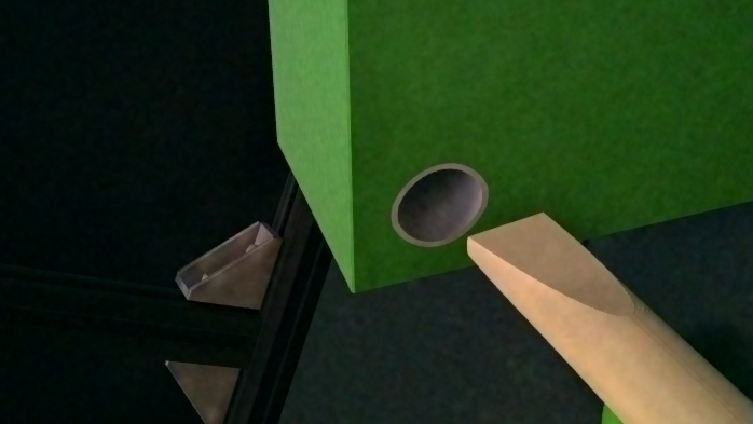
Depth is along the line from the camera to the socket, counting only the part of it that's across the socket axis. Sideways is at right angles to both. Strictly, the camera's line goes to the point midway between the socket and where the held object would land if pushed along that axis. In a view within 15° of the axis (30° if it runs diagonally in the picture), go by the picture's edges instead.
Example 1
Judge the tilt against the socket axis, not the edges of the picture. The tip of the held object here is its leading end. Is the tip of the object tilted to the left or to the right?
The tip is tilted to the left.

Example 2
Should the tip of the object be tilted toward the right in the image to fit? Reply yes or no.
yes

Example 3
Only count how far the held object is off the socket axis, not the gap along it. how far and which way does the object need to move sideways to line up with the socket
6 mm left

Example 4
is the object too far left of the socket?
no
